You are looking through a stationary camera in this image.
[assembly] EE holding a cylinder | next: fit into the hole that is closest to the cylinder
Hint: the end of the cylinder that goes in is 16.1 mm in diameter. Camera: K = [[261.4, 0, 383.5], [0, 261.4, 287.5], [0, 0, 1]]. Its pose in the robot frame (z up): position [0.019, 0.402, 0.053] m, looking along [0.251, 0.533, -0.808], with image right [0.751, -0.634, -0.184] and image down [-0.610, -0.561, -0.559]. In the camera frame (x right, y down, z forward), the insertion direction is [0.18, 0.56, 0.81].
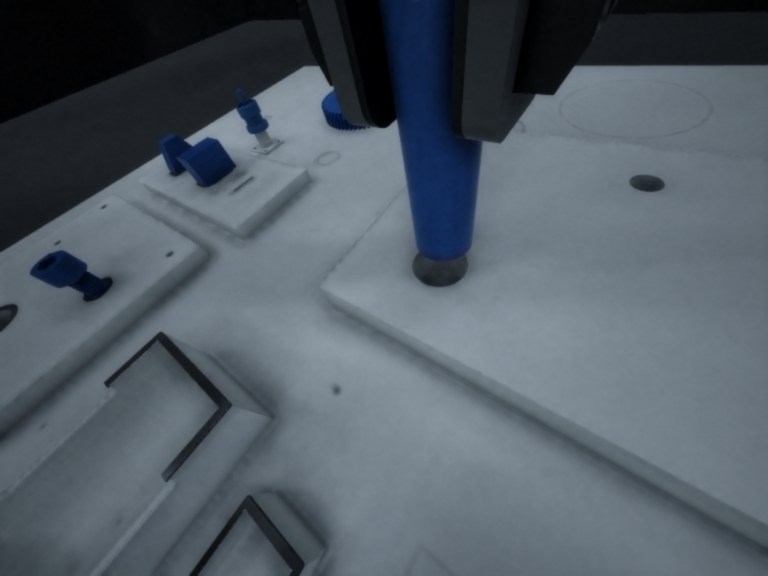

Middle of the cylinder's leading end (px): (443, 241)
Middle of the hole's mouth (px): (439, 264)
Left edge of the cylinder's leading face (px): (415, 242)
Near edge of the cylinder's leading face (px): (443, 262)
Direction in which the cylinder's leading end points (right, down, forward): [0.19, 0.55, 0.81]
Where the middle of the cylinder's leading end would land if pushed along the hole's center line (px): (443, 259)
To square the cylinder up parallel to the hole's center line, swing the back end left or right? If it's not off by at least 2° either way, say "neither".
neither
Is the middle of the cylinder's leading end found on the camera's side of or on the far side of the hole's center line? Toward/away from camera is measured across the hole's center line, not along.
Far side
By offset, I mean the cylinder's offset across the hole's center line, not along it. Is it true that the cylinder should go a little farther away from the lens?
No
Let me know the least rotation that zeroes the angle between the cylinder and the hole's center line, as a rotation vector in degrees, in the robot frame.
[0, 1, 0]
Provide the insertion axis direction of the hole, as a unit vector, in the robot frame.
[0.00, 0.00, -1.00]
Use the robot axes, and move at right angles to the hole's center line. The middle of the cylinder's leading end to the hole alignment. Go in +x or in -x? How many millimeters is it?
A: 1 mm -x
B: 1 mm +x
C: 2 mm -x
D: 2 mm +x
C
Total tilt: 1°
